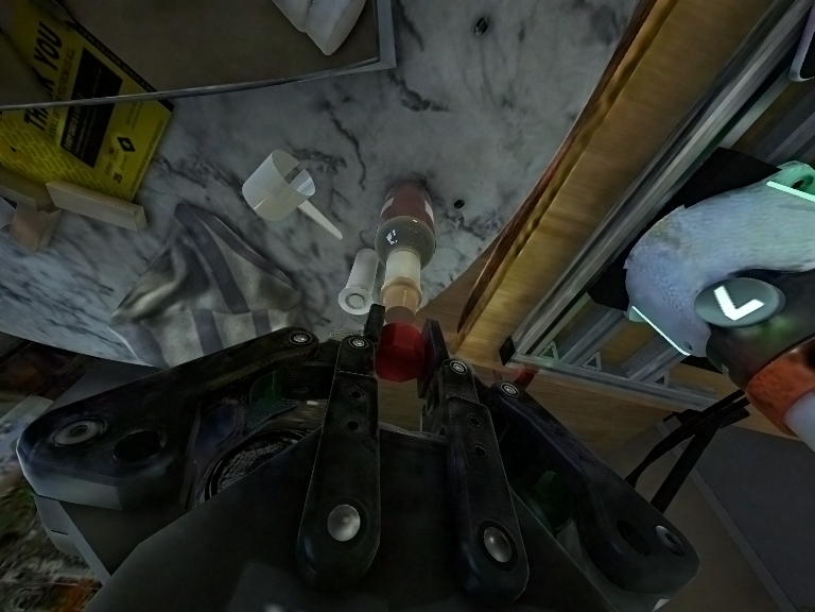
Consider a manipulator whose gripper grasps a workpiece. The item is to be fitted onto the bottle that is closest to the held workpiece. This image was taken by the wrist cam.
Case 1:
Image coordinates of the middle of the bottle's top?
[399, 317]
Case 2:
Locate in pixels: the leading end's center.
[398, 341]
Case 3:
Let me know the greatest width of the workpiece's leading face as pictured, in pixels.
49
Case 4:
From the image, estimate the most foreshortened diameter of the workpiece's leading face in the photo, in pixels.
36
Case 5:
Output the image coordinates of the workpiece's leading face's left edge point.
[374, 339]
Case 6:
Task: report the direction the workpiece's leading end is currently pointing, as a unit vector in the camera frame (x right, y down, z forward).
[0.05, -0.59, 0.81]
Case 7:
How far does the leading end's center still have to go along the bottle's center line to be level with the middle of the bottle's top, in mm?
26.5 mm
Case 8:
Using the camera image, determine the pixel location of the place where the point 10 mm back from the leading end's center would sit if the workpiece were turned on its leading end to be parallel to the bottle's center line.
[397, 358]
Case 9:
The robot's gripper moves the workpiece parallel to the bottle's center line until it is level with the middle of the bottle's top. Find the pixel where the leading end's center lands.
[401, 306]
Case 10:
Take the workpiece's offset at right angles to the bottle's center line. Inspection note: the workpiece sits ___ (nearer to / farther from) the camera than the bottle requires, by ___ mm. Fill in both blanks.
Nearer to, 8.7 mm
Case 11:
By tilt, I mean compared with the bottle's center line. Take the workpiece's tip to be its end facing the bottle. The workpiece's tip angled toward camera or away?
away
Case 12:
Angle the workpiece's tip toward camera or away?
toward
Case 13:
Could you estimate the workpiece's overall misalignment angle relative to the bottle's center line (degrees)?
4
